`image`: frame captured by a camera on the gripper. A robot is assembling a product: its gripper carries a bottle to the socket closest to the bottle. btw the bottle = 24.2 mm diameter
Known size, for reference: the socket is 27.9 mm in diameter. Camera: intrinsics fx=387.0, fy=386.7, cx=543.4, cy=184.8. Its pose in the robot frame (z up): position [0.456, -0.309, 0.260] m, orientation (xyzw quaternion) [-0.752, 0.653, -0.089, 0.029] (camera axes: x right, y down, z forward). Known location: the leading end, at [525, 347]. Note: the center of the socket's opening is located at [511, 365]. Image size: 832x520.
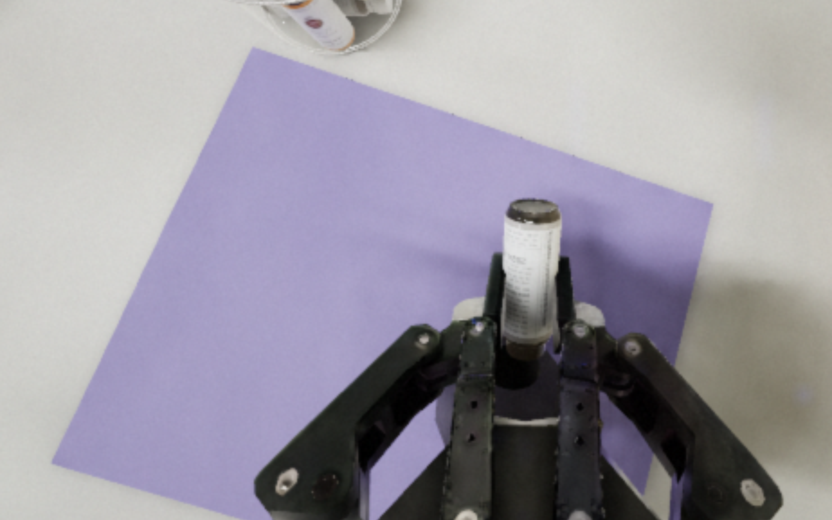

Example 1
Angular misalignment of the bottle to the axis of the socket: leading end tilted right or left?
Right
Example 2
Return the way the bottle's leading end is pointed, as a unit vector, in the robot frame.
[-0.91, -0.10, -0.41]
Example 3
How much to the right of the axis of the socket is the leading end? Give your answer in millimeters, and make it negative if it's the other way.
5.1
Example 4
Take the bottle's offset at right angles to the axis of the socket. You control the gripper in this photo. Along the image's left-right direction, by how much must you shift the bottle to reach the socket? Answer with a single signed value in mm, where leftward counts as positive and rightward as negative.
+5.1 mm
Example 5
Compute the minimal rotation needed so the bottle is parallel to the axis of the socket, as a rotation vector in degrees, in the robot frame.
[3, -4, -5]
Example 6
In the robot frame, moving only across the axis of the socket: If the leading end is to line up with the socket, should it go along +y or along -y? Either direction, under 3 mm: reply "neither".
+y
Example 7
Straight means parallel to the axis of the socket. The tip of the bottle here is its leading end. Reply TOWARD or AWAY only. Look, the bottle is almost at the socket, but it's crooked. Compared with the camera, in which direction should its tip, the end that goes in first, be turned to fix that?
AWAY
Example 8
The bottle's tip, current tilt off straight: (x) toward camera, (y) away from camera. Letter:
x
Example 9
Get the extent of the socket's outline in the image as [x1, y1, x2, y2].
[482, 344, 540, 389]
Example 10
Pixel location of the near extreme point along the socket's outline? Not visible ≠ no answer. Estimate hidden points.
[507, 389]
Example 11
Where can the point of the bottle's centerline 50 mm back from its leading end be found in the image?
[531, 248]
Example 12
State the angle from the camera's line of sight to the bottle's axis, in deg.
52.4°
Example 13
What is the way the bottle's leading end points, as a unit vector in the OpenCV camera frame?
[-0.06, 0.97, 0.25]
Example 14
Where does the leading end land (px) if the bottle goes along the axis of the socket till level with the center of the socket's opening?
[522, 367]
